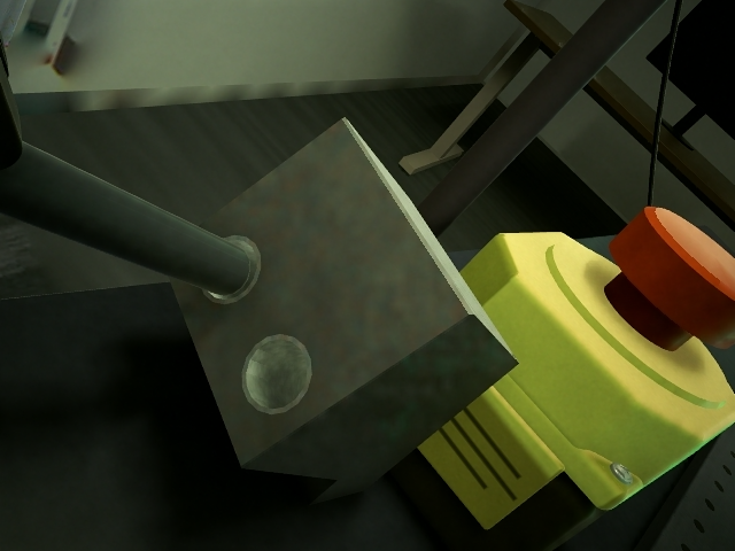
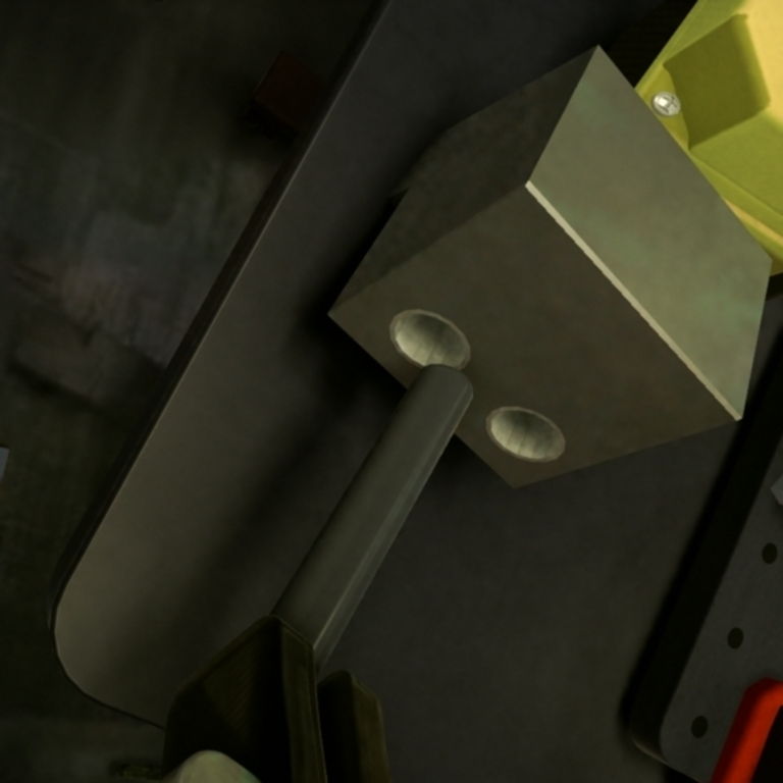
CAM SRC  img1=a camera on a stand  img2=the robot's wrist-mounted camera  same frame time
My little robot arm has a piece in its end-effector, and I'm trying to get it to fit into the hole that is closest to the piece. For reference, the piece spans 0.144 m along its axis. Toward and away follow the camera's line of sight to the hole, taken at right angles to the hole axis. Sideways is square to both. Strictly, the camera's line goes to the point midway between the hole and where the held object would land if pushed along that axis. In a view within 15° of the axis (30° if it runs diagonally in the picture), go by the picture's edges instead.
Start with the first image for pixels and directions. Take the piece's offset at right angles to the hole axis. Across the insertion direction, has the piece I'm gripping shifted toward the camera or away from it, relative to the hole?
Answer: It has shifted toward the camera.
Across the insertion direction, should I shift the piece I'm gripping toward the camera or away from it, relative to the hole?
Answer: I should shift it away from the camera.
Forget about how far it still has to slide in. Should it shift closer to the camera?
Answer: No
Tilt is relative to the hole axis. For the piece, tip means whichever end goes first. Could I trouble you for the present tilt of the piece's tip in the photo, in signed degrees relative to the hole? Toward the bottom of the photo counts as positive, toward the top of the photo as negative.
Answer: -4.6°
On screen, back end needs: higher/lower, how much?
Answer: Higher, 4.6°
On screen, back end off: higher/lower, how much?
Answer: Lower, 4.6°
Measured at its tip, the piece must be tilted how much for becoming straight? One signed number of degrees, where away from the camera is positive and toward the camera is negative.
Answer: +3.3°
